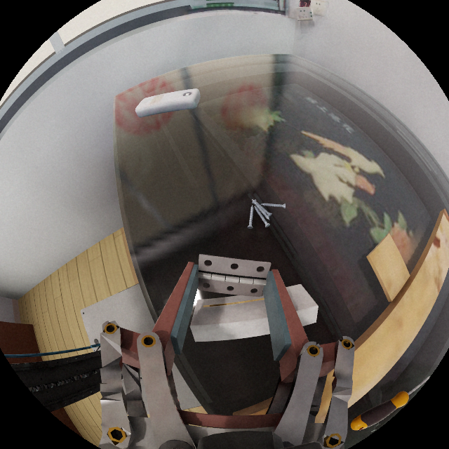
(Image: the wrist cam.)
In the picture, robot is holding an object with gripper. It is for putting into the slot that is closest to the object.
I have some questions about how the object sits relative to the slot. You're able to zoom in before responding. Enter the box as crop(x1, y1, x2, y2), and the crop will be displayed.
crop(150, 210, 280, 340)
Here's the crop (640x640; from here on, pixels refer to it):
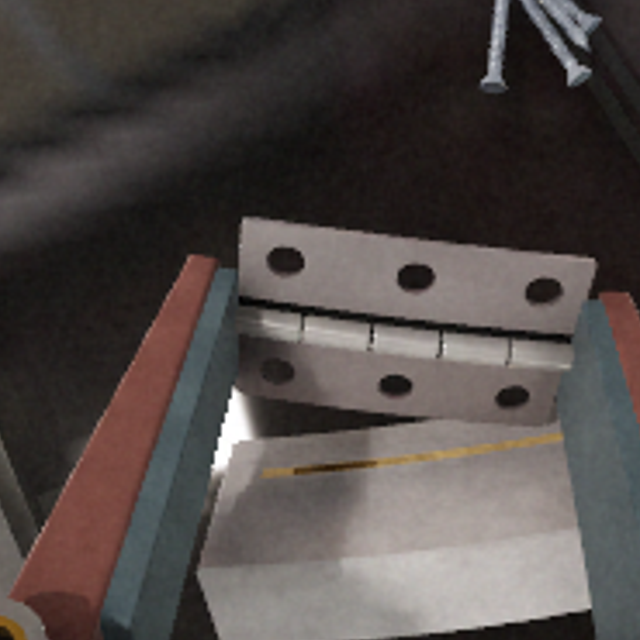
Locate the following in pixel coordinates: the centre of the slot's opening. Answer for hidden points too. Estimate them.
(447, 454)
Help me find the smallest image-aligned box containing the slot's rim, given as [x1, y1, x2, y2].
[292, 425, 603, 474]
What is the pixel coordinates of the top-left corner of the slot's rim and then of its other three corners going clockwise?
(293, 467), (600, 425), (603, 432), (292, 474)
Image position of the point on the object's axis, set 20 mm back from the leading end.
(409, 315)
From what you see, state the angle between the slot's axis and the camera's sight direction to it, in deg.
56
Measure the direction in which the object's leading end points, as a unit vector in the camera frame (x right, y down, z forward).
[-0.11, 0.91, 0.39]
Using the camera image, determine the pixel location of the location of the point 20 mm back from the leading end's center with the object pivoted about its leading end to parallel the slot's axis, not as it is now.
(372, 298)
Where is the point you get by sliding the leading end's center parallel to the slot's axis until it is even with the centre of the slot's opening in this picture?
(398, 456)
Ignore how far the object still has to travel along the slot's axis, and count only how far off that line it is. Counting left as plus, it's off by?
7.8 mm
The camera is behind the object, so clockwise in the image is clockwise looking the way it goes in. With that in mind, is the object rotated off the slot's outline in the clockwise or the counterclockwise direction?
It's rotated off in the clockwise direction.
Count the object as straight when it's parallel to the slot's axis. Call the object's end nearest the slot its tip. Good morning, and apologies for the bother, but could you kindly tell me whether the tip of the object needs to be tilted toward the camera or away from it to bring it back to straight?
Toward
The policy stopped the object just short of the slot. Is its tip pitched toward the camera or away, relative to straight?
Its tip is pitched away from the camera.
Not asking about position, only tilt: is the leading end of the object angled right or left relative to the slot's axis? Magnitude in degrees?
14° left
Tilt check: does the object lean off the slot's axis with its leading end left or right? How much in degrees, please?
14° left
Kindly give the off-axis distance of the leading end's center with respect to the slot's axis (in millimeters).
7.9
